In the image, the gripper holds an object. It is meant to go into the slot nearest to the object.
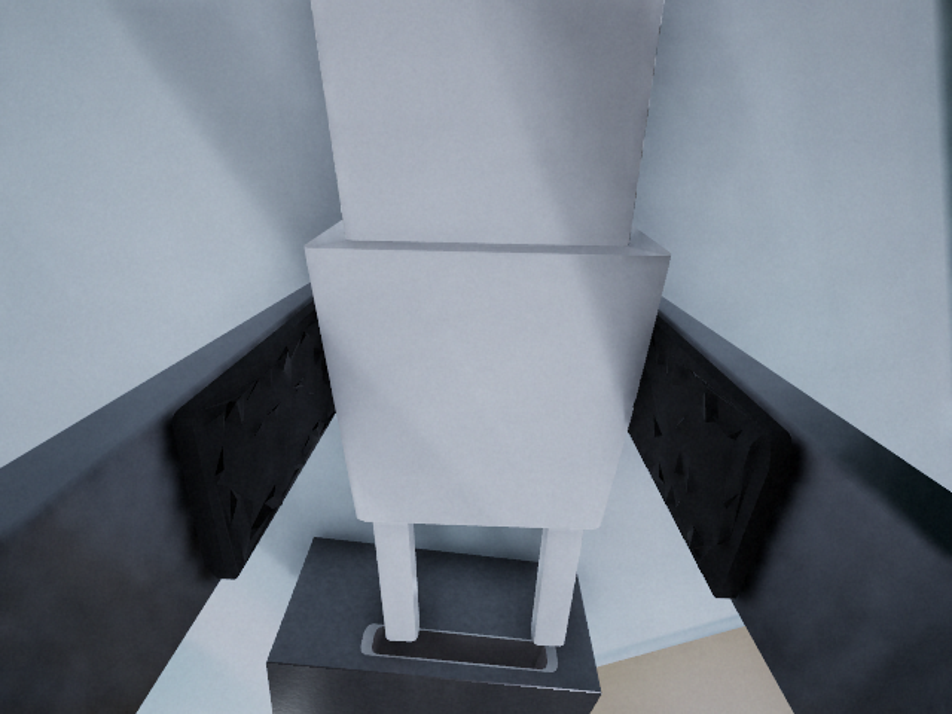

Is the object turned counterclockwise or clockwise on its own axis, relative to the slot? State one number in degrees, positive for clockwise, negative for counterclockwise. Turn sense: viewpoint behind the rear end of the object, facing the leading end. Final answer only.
0.8
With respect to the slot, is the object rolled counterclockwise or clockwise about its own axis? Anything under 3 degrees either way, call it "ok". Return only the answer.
ok
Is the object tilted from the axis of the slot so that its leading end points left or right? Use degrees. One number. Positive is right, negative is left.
9.0
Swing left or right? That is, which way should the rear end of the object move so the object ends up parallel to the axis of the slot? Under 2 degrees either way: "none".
right
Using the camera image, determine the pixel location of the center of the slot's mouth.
(461, 647)
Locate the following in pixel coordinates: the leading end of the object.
(475, 632)
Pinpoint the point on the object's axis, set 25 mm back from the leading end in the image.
(475, 572)
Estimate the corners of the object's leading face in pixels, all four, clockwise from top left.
(389, 619), (562, 623), (565, 646), (384, 642)
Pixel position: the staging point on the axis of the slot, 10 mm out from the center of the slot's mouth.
(466, 628)
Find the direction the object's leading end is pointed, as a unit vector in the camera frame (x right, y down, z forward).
[-0.01, 0.88, 0.47]
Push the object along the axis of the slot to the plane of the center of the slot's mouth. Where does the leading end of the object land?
(470, 649)
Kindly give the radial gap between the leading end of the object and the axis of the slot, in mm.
2.6
